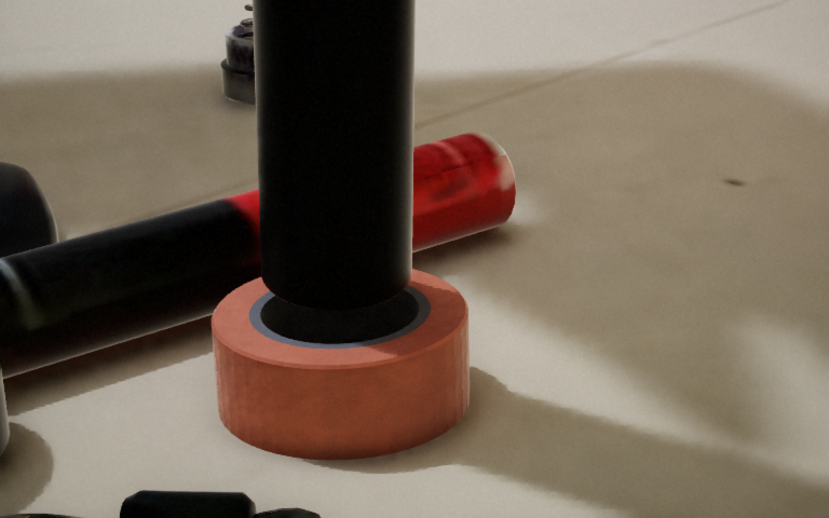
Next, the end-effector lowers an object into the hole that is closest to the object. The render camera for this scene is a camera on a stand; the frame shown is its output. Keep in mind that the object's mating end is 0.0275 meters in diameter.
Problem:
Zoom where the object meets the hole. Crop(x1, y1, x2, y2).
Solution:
crop(130, 0, 600, 470)
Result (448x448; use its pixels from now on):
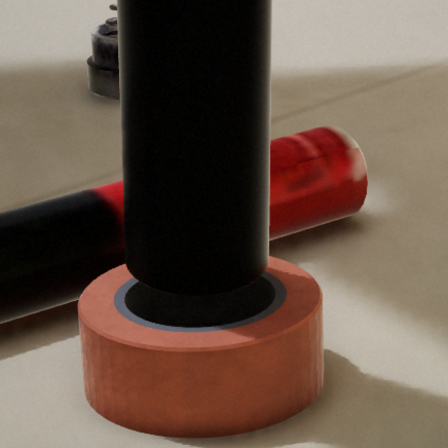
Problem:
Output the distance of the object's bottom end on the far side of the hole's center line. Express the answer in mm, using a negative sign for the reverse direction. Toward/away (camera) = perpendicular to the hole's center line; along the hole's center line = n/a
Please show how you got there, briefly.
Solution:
Bottom at (197, 261), hole at (200, 295)
Gap along the axis ≈ 4.9 mm
Pushed straight in, it lands at (198, 284)
Its miss has a component of 10.6 px farther from the camera
Scale that way ≈ 2.09 px/mm
Offset = 10.6 / 2.09 = 5.1 mm
Final answer: 5.1
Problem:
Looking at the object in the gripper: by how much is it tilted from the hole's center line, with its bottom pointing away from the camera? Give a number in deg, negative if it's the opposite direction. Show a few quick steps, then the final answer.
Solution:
If it were straight, the object would be seen about 67° from end-on
It's seen about 61° from end-on
Its back end leans 67 - 61 = 6° closer to the camera, so its bottom points farther from the camera
Final answer: 6
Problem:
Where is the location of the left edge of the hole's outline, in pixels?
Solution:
(124, 299)
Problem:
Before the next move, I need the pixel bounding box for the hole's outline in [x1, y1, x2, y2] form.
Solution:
[124, 265, 275, 327]
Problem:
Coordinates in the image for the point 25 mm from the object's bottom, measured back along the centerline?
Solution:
(196, 143)
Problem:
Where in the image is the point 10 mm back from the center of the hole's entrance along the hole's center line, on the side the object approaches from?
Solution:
(197, 247)
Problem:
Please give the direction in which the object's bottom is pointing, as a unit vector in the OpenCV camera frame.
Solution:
[-0.01, 0.88, 0.48]
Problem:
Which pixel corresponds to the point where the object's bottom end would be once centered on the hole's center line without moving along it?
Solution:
(199, 271)
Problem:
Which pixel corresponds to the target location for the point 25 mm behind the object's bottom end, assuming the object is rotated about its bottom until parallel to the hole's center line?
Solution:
(191, 138)
